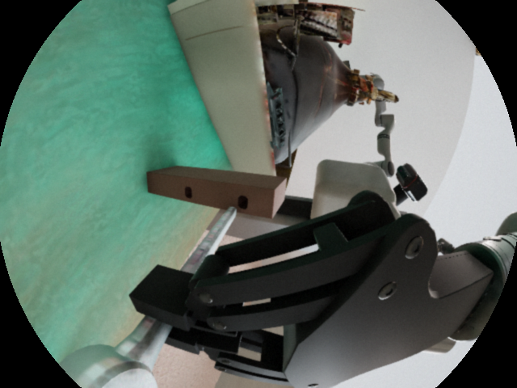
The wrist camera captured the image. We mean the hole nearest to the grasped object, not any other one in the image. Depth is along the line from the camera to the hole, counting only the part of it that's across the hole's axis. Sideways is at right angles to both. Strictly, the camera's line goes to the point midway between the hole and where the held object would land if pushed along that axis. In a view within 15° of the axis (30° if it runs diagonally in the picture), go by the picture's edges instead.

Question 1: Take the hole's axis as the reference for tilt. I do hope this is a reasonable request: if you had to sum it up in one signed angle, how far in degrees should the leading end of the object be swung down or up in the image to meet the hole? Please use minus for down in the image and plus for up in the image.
-7°
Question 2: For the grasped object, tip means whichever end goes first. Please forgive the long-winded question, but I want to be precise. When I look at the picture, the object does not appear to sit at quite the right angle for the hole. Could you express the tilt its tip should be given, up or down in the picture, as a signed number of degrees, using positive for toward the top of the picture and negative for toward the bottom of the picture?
-7°
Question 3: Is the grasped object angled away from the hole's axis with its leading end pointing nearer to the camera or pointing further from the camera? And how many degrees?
11 deg further
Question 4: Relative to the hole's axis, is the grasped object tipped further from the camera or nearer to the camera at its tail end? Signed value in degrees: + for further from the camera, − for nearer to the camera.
-11
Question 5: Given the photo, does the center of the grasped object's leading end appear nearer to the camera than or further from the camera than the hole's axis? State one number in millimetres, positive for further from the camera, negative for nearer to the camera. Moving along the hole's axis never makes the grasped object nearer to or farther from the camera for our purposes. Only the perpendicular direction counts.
+11
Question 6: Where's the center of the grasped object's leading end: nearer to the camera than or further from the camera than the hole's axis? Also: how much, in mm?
11 mm further
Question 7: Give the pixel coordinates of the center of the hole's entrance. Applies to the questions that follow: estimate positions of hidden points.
(242, 202)
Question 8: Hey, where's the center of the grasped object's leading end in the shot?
(232, 211)
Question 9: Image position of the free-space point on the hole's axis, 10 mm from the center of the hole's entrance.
(237, 206)
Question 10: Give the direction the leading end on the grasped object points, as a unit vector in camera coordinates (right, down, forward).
[0.09, -0.24, 0.97]
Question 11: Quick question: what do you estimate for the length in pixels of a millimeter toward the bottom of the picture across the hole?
1.2
